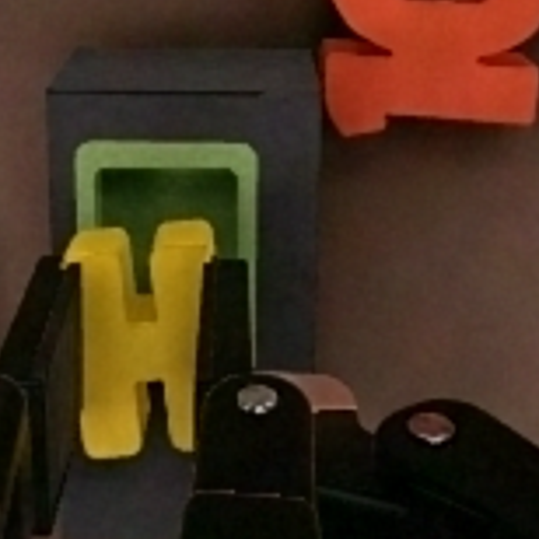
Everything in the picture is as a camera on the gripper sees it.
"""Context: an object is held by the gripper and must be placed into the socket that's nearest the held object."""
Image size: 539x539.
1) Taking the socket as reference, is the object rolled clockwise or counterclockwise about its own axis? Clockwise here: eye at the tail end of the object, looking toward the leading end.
Counterclockwise
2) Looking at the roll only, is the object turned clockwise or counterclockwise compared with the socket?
Counterclockwise
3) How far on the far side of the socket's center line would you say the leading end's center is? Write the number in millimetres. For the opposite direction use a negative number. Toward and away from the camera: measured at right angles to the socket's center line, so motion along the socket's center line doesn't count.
8.5
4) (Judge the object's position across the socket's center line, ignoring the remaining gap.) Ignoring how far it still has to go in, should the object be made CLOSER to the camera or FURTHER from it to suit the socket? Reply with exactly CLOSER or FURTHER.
CLOSER
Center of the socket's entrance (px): [166, 263]
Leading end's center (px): [152, 320]
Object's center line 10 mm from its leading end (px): [147, 345]
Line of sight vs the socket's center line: 25°
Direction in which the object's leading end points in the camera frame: [0.02, -0.13, 0.99]
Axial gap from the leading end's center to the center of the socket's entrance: 3.6 mm
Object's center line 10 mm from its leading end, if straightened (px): [147, 352]
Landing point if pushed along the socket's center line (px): [154, 310]
